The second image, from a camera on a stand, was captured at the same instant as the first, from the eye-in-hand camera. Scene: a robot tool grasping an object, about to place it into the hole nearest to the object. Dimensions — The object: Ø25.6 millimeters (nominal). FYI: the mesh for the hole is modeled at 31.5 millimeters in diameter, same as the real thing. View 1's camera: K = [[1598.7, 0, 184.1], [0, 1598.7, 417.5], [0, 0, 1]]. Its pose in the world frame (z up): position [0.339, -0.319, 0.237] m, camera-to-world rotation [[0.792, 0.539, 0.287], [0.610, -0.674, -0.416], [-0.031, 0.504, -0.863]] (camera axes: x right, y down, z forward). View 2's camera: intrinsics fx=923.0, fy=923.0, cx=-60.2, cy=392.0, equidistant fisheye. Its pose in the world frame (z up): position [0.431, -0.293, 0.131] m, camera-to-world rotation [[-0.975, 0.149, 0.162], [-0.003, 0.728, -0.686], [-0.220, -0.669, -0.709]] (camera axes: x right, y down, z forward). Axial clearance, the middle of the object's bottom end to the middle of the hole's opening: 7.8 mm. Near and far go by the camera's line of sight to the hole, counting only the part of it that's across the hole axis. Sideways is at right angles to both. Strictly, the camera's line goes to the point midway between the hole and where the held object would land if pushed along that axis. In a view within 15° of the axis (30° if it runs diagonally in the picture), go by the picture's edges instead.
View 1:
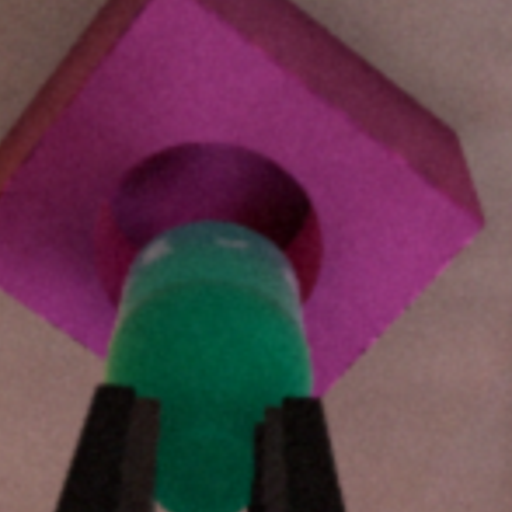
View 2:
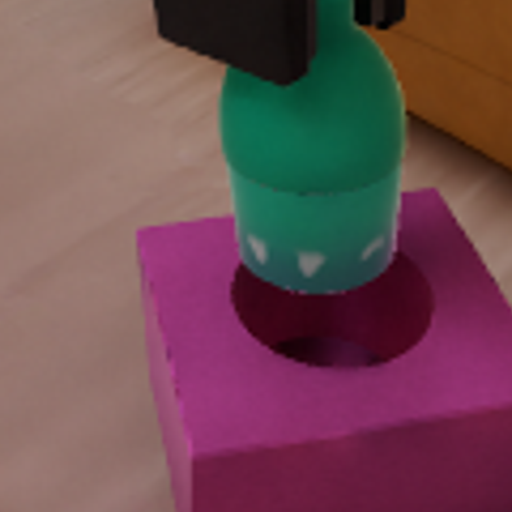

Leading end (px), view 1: [211, 296]
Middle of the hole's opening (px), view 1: [207, 250]
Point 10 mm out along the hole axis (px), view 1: [206, 282]
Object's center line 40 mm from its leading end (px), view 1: [203, 475]
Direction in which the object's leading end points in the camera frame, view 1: [0.04, -0.57, 0.82]
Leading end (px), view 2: [316, 246]
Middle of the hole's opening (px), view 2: [333, 293]
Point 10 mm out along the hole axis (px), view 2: [337, 241]
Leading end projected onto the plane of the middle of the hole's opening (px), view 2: [313, 286]
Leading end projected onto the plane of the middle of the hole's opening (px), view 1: [212, 271]

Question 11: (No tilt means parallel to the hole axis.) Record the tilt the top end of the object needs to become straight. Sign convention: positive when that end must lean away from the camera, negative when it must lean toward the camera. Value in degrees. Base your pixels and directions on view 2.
-3°

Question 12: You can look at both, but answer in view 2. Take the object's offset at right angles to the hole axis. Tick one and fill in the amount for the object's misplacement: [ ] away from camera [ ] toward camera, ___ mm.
Away from camera, 1 mm

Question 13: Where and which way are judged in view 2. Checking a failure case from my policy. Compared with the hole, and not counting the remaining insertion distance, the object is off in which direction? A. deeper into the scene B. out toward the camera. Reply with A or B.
A

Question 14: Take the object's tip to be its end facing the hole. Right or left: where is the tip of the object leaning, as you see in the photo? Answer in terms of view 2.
right

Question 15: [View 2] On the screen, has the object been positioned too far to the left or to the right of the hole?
It has been positioned too far to the left.

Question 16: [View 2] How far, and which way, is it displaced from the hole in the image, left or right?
3 mm left

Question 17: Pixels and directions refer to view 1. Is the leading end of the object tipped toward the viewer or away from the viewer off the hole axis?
Toward

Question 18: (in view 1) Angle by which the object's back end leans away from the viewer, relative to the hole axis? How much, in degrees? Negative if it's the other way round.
4
